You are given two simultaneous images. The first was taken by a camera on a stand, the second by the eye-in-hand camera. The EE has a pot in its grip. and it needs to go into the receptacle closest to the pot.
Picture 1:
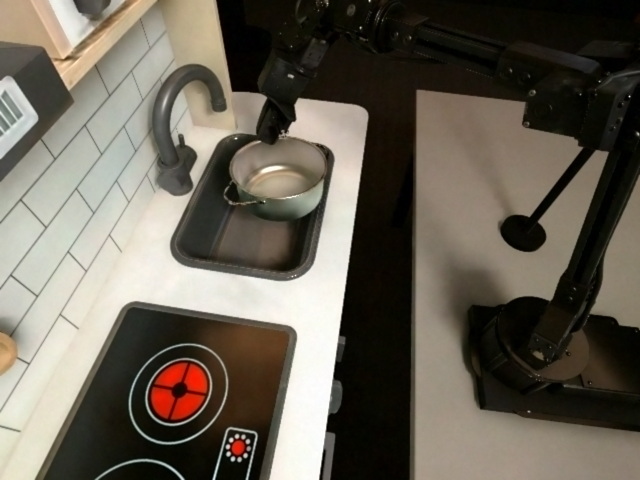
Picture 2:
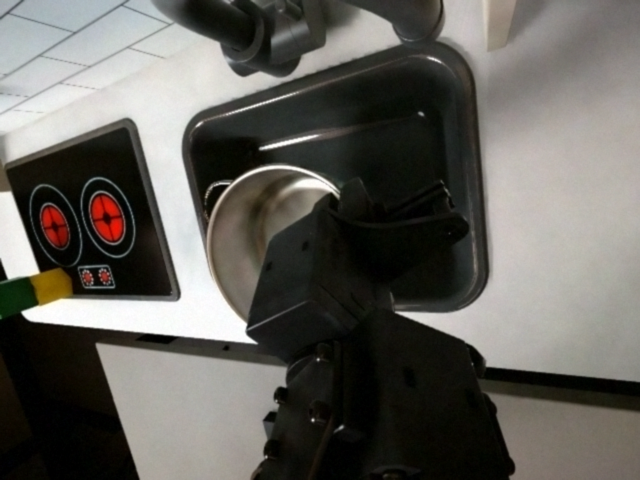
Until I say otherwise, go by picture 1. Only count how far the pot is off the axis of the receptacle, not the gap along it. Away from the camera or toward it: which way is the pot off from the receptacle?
toward

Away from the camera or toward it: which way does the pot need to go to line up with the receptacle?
away

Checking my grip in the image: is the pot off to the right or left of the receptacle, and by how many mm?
Right, 28 mm

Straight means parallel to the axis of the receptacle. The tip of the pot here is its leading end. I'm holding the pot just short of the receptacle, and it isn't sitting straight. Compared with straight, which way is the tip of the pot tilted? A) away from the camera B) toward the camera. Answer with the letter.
B

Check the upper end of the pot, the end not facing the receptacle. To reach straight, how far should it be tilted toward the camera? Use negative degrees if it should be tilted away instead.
4°

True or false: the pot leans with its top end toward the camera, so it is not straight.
False
